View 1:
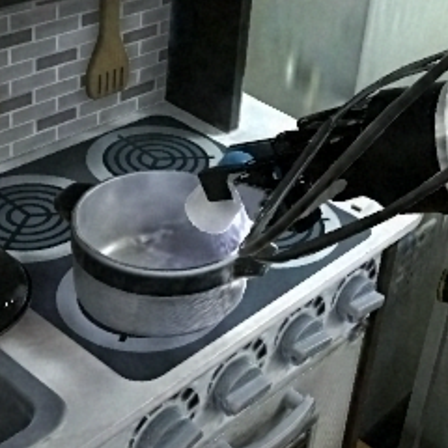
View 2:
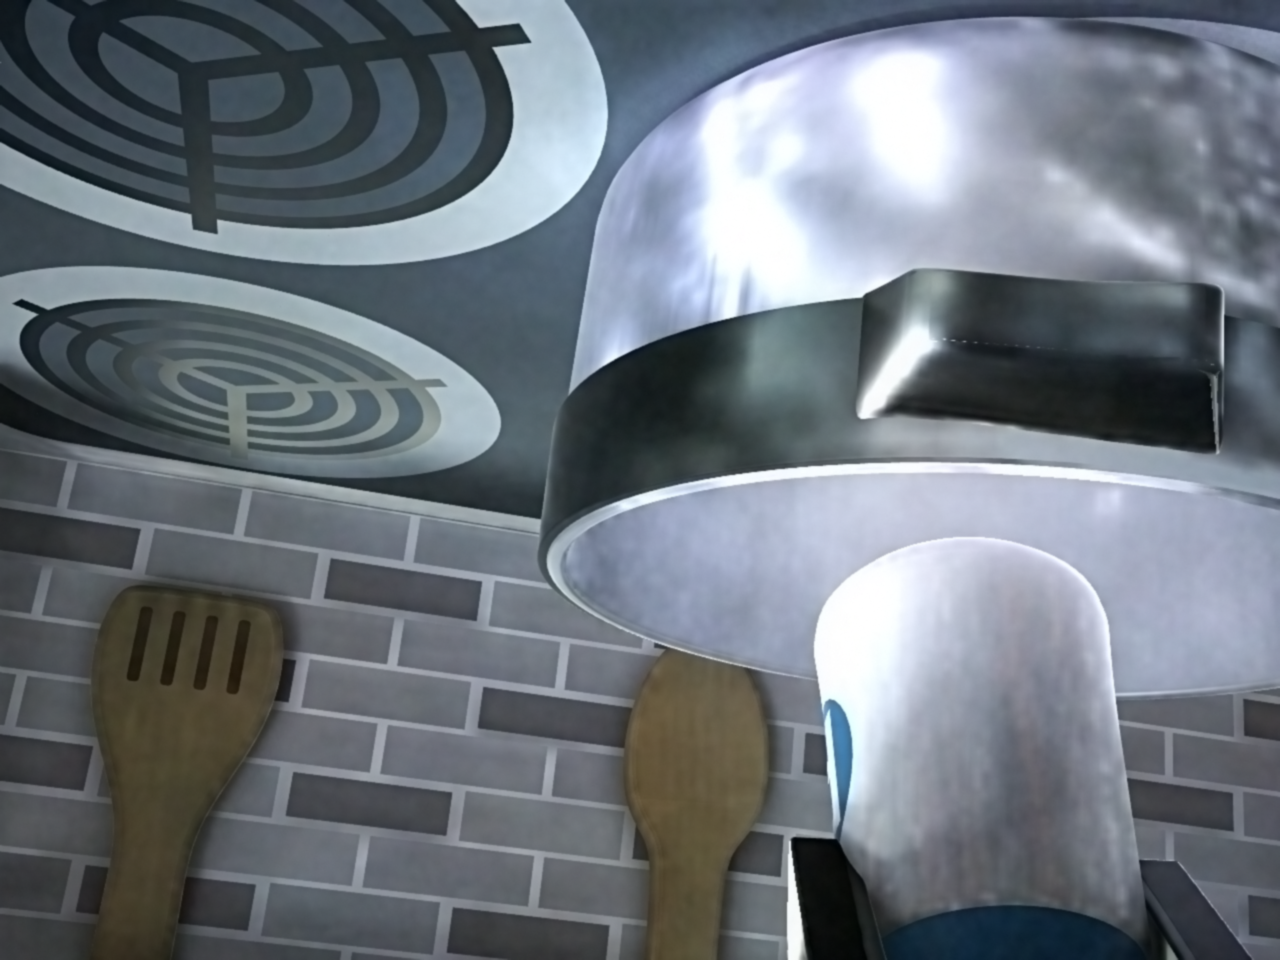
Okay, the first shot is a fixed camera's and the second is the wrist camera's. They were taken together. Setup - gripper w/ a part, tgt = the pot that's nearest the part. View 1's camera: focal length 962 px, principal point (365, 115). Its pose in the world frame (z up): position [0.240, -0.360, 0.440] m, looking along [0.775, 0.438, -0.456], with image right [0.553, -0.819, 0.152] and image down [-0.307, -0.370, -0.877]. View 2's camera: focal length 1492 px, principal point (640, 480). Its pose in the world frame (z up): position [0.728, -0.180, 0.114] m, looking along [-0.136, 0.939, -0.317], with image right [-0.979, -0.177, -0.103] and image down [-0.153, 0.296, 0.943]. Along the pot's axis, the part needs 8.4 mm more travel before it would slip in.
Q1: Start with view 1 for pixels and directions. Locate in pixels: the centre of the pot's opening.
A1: (165, 216)
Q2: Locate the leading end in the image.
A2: (207, 214)
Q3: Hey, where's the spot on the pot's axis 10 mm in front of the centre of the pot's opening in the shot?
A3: (166, 204)
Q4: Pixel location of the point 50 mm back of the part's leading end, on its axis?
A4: (240, 170)
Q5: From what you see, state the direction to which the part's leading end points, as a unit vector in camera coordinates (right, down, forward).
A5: [-0.52, 0.63, 0.57]
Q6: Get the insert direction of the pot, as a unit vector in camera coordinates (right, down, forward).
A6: [-0.15, 0.88, 0.46]
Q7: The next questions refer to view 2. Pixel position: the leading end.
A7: (956, 621)
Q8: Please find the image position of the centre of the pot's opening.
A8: (974, 613)
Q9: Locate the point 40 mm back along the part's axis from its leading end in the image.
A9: (993, 923)
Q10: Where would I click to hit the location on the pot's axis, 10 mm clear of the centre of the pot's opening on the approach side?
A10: (972, 683)
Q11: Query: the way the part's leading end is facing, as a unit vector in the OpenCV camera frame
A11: [0.05, -0.71, 0.71]
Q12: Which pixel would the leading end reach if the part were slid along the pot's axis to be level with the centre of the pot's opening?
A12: (958, 554)
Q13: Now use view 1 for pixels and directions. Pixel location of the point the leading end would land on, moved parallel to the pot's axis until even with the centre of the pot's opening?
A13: (206, 224)
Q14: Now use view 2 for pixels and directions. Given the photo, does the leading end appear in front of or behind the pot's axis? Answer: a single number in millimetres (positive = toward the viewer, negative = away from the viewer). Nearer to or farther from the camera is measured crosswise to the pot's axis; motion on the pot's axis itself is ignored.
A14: +28.4
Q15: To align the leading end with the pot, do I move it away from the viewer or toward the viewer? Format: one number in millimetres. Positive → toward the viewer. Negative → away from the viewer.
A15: -28.4
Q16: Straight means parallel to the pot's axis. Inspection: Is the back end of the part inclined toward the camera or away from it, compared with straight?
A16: The back end is inclined 26° toward the camera.
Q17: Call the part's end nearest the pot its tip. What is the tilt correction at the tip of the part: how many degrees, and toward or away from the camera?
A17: 26° toward the camera
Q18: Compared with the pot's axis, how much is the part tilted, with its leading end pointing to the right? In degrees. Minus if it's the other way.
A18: -7
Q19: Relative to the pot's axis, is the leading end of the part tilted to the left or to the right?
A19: left
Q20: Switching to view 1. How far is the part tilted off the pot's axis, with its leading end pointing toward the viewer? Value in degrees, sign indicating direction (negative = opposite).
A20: -16
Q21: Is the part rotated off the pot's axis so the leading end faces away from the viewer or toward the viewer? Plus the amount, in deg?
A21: away, 16°
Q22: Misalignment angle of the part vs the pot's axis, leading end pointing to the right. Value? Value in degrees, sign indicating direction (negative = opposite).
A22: -21
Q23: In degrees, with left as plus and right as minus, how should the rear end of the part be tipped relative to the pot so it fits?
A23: +21°
